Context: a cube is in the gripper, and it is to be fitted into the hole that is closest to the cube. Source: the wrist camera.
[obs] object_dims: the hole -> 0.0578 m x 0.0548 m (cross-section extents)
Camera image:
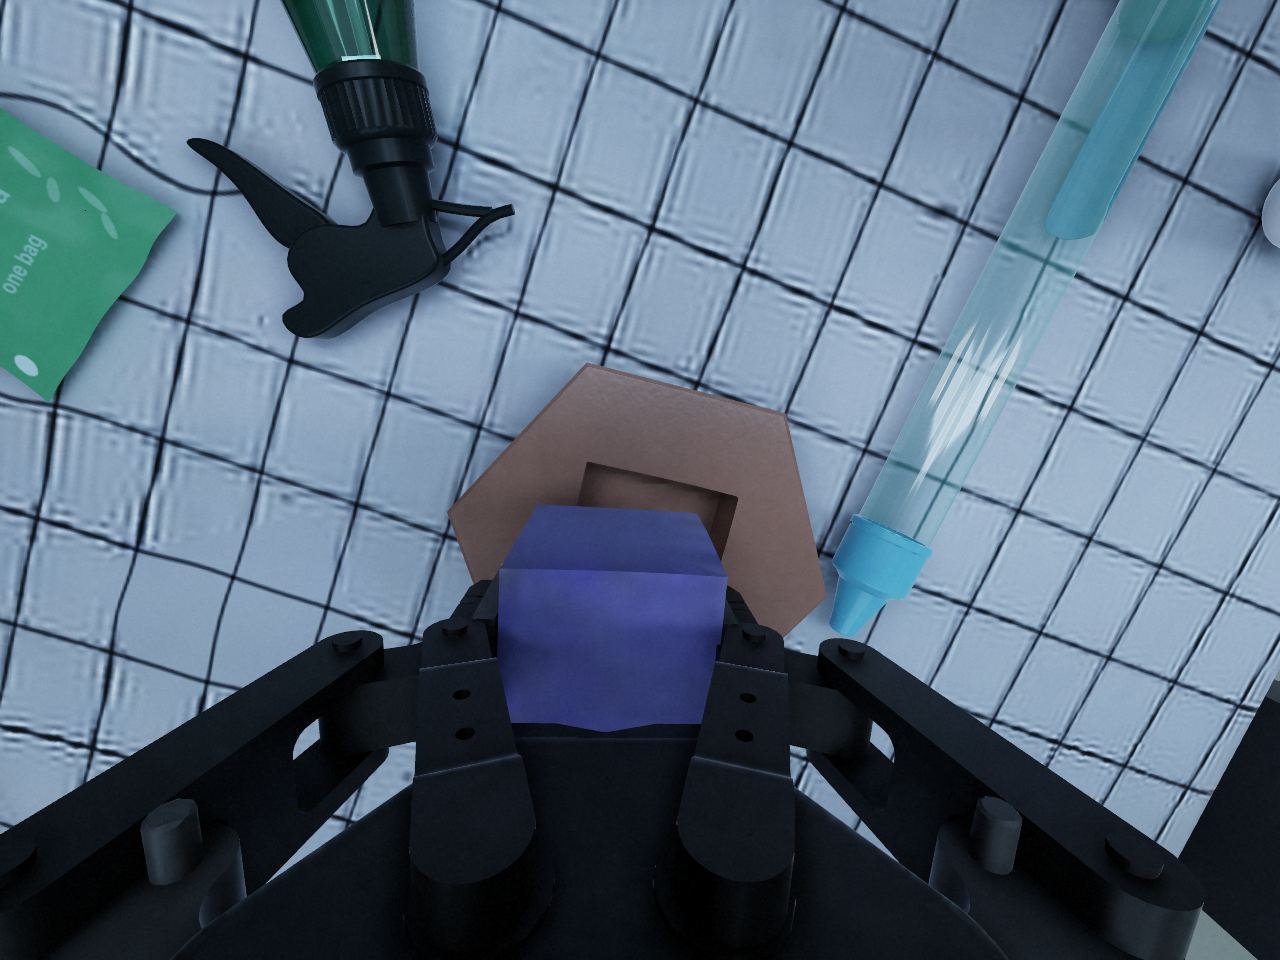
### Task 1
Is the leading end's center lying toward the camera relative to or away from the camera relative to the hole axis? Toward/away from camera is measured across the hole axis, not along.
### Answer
Away
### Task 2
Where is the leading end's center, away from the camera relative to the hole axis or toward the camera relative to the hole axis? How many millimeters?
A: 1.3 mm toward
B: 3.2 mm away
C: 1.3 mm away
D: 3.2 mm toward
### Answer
C
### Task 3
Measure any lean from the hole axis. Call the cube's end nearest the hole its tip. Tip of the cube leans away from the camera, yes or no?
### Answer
No
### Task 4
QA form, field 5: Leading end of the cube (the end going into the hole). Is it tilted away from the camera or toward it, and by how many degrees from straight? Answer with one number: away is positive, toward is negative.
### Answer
-2°
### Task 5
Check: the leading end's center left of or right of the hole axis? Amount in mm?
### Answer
Left, 11.4 mm
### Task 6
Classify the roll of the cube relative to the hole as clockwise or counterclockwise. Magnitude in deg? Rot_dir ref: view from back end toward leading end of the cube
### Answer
Counterclockwise, 10°
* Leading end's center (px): [613, 586]
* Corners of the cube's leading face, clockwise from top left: [537, 503], [697, 512], [682, 662], [532, 656]
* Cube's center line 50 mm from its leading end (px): [614, 679]
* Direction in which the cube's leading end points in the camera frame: [-0.06, -0.22, 0.97]
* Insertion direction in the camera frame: [-0.06, -0.19, 0.98]
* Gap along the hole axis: 21.4 mm
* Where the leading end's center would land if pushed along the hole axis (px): [612, 563]
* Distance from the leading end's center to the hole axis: 11.5 mm
